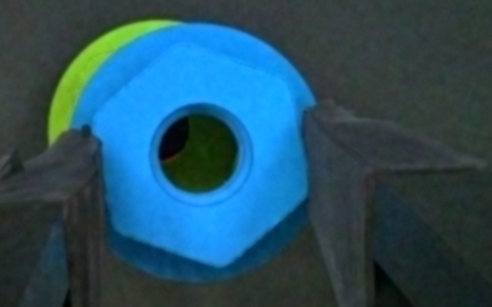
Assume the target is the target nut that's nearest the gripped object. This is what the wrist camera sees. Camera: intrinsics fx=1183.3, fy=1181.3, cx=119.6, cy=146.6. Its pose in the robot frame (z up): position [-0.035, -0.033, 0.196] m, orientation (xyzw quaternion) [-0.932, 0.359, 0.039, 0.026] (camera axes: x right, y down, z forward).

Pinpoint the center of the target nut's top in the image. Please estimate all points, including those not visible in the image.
(153,128)

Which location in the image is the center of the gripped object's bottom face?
(195,152)

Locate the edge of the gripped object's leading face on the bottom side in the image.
(195,281)

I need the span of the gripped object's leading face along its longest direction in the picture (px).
258 px

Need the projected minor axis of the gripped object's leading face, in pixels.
255 px

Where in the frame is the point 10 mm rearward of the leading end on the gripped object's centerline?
(199,154)

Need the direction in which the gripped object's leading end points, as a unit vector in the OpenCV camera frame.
[0.01, -0.02, 1.00]

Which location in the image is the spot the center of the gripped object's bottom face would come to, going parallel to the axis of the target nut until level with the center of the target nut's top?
(198,154)

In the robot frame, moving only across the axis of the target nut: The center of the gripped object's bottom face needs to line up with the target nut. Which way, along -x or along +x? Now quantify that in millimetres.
-x, 2.3 mm

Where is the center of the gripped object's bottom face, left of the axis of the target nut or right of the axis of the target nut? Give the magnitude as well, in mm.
Right, 6.3 mm

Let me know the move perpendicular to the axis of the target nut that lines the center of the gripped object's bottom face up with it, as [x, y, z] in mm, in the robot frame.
[-2.3, 6.9, 0.0]

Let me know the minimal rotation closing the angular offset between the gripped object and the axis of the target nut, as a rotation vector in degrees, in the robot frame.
[-5, -2, 0]

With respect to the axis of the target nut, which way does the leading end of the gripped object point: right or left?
Left

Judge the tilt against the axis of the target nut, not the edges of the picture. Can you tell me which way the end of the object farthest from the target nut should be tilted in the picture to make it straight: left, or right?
Left

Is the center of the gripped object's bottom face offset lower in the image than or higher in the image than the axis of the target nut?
Lower

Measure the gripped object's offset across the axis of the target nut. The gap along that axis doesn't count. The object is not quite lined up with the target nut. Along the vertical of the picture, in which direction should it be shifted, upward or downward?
Upward

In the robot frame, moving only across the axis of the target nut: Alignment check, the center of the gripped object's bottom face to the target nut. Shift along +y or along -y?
+y
